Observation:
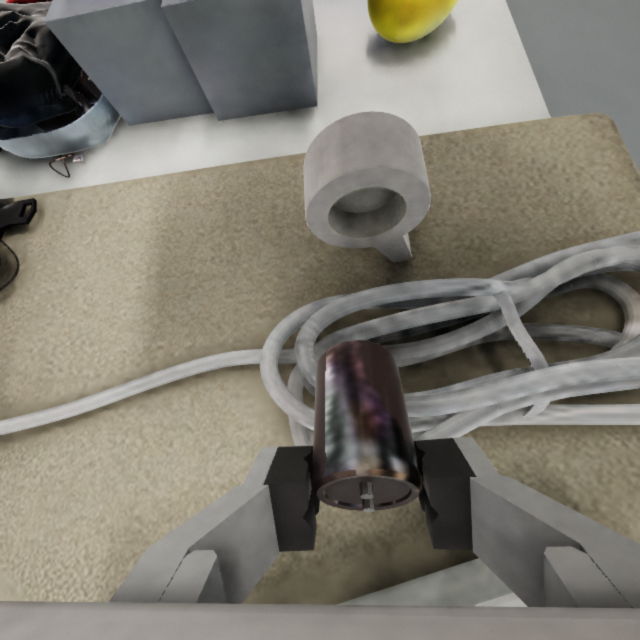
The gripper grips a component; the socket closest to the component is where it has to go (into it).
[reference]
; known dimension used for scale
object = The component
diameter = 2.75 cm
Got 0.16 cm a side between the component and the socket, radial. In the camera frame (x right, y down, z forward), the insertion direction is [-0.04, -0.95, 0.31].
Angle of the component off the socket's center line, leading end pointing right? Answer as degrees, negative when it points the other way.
-1.4
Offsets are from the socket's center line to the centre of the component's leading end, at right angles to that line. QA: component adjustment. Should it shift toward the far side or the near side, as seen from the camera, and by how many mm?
Near side, 2.6 mm
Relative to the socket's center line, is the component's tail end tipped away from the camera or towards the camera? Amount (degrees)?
29.7° towards
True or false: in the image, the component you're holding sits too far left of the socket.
True
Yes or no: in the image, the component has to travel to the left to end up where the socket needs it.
No
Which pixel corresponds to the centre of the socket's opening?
x=366, y=215
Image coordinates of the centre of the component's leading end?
x=355, y=365
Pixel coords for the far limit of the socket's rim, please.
x=367, y=237
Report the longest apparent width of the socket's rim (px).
80
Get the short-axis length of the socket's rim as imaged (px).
49
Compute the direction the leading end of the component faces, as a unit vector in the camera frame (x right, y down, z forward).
[0.02, -0.67, 0.74]
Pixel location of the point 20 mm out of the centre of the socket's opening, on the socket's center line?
x=371, y=260
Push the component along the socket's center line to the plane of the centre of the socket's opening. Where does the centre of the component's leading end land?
x=344, y=222
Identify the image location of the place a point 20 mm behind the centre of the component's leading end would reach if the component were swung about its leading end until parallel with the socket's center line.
x=360, y=426
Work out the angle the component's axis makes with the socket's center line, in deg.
29.7
